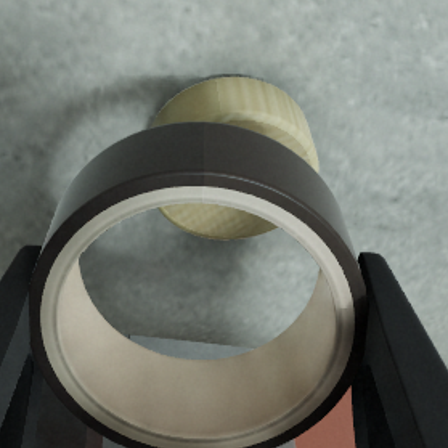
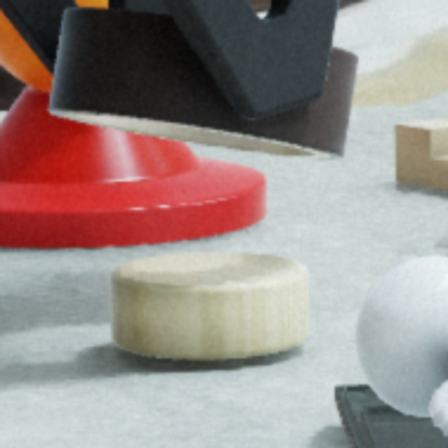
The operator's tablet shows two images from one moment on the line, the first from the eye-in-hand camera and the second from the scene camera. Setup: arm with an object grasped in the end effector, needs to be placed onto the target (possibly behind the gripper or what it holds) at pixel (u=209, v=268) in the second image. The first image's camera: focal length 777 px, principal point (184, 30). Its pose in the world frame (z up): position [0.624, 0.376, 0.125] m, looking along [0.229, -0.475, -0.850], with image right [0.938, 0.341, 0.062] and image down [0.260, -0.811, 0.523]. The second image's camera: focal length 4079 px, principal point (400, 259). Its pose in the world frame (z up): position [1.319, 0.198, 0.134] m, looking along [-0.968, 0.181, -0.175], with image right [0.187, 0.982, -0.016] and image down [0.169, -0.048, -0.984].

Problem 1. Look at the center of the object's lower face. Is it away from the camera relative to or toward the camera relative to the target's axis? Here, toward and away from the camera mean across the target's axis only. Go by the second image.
Away

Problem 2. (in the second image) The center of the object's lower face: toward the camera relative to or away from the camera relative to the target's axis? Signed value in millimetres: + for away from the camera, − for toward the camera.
9

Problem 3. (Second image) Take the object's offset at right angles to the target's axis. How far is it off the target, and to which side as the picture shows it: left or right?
2 mm to the left

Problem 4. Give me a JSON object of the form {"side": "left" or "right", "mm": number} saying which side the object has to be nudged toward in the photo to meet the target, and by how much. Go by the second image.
{"side": "right", "mm": 2}

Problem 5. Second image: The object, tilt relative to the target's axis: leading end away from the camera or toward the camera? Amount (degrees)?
Toward, 12°

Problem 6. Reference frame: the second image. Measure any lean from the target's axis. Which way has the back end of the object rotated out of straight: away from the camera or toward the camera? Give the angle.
Away from the camera, 12°
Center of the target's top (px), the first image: (234, 181)
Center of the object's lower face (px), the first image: (198, 258)
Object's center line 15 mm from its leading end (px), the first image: (196, 318)
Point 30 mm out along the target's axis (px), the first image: (257, 315)
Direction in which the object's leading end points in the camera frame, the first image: [0.03, -0.29, 0.96]
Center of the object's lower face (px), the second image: (195, 136)
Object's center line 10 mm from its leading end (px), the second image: (205, 75)
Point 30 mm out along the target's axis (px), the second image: (204, 84)
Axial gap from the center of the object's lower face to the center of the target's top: 20 mm
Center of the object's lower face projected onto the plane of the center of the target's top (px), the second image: (198, 259)
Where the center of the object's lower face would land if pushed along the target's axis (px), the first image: (189, 173)

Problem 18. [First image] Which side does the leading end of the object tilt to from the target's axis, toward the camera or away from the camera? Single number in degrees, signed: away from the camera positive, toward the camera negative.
15

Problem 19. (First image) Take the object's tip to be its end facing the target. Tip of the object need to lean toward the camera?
Yes

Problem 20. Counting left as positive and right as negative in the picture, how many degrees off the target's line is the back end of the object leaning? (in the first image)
4°

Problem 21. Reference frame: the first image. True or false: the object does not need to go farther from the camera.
False

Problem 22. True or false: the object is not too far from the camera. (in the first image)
True
